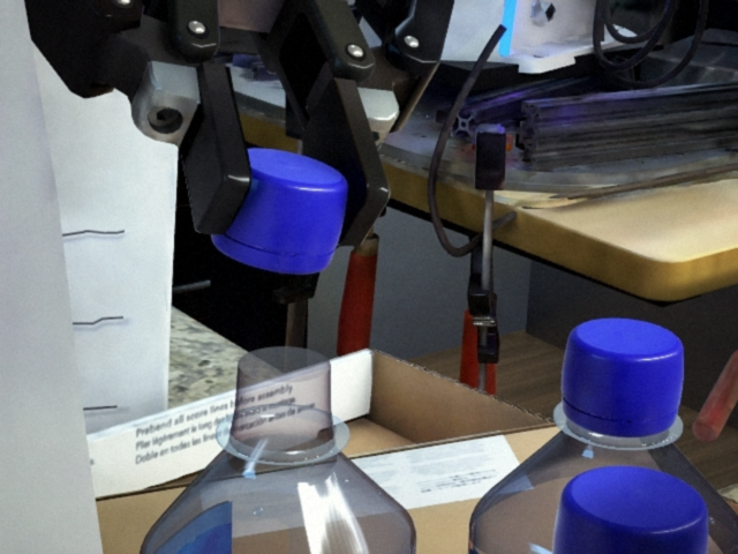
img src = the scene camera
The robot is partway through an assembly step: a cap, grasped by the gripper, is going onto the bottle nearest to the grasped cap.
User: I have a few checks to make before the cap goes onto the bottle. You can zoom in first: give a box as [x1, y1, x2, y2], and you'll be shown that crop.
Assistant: [130, 90, 480, 440]
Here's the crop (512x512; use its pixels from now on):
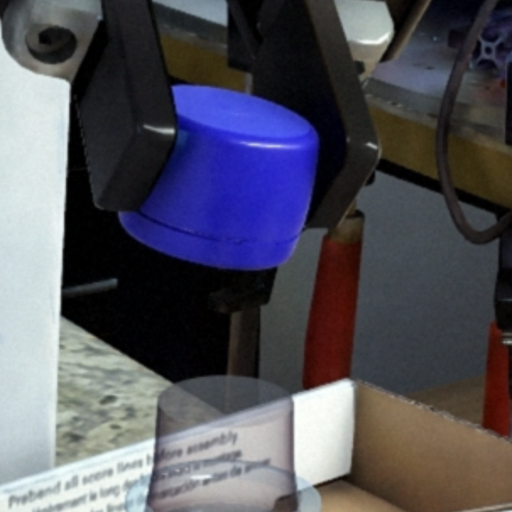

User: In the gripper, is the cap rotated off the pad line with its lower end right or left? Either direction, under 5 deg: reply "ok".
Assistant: ok

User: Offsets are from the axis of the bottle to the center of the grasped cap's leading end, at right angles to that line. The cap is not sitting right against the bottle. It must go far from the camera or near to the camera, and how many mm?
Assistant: Near to the camera, by 2.0 mm.

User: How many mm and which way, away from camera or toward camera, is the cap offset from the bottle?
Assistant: 2.0 mm away from the camera.

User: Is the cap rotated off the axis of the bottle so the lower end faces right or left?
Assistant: Left

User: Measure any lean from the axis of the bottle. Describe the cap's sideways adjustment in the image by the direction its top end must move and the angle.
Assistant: Left, 11°

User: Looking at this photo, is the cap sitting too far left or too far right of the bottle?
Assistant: It's sitting too far left.
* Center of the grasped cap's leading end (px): (204, 237)
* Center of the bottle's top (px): (225, 400)
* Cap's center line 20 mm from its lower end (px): (231, 121)
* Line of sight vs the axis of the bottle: 68 deg
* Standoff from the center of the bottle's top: 28.0 mm
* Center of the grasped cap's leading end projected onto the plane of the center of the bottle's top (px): (201, 395)
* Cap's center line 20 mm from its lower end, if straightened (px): (207, 118)
